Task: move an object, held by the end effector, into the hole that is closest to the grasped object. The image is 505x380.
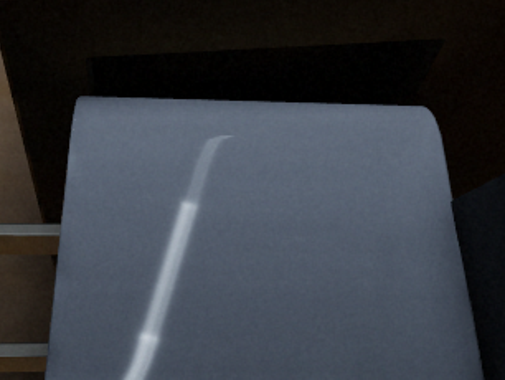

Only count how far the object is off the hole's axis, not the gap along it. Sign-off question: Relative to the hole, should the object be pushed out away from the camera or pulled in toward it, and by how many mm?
In toward the camera, 2 mm
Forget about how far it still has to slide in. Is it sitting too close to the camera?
No
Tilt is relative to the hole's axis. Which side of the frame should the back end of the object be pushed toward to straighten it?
Right
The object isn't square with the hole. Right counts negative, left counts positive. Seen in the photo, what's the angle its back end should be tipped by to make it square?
-5.3°
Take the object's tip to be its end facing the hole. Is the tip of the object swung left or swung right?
It's swung right.
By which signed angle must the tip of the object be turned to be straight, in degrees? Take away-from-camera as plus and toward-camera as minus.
-1.6°
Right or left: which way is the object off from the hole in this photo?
It's off to the left.
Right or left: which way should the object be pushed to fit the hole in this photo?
It should be pushed to the right.
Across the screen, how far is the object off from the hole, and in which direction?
2 mm to the left
